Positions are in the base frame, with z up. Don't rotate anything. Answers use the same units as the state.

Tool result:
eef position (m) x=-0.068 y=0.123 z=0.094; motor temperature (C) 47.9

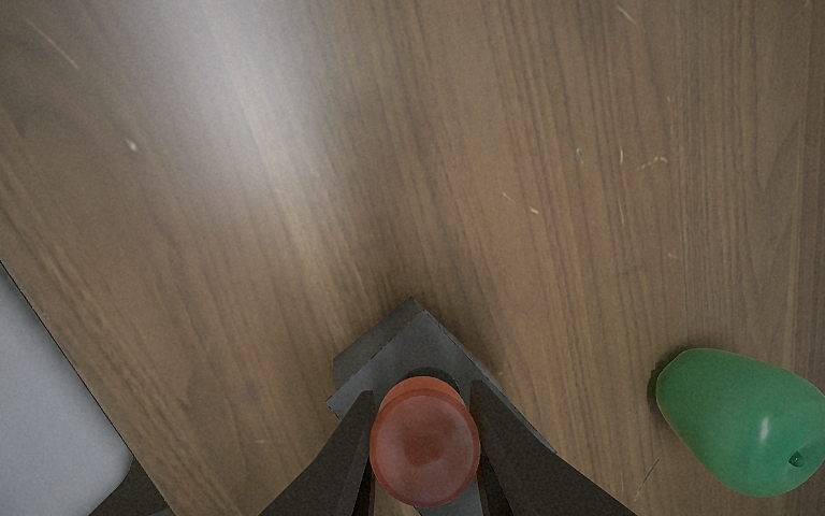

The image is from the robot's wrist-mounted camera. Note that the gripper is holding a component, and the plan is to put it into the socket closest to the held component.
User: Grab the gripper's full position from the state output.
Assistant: x=-0.068 y=0.123 z=0.094

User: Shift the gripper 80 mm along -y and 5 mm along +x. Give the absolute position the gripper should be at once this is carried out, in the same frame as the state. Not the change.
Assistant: x=-0.063 y=0.043 z=0.094
